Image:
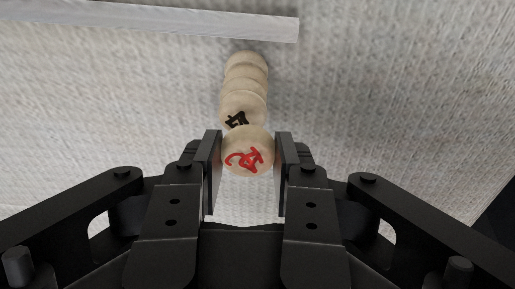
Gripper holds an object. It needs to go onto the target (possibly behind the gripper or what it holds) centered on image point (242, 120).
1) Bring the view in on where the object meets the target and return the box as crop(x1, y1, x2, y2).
crop(210, 60, 330, 180)
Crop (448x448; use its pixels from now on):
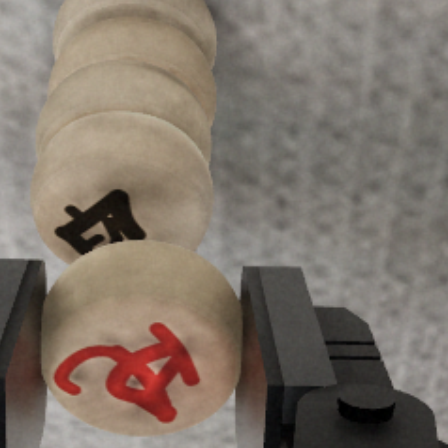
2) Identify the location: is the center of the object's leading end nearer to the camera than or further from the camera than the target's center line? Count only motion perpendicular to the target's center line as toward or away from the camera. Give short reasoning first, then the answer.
Leading end at x=143, y=310, target at x=119, y=226
Gap along the axis ≈ 19.3 mm
Pushed straight on, it lands at x=151, y=201
Its miss has a component of 27.1 px nearer to the camera
Scale that way ≈ 5.29 px/mm
Offset = 27.1 / 5.29 = 5.1 mm
=> nearer
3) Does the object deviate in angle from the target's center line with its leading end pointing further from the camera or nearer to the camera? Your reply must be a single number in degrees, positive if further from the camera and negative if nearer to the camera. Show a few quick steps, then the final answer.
If it were straight, the object would be seen about 49° from end-on
It's seen about 40° from end-on
Its back end leans 49 - 40 = 9° nearer to the camera, so its leading end points further from the camera
=> +9
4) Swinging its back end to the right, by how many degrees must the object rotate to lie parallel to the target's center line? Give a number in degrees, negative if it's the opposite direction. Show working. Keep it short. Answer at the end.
Leading end at x=143, y=310
10 mm back along its center line: x=141, y=365
If it were straight, that would be at x=138, y=373
The difference has a component of 1.6 px to the right
At about 8.48 px/mm, that's 1.6 / 8.48 = 0.2 mm
Its back end leans asin(0.2 / 10) = 1° that way, so its leading end points to the left
=> -1
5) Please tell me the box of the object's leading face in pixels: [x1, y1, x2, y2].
[46, 233, 239, 380]
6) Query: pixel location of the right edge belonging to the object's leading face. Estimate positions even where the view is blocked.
x=239, y=317
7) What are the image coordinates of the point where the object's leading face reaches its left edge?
x=46, y=303
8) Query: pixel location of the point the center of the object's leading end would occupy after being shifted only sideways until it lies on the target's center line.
x=109, y=334
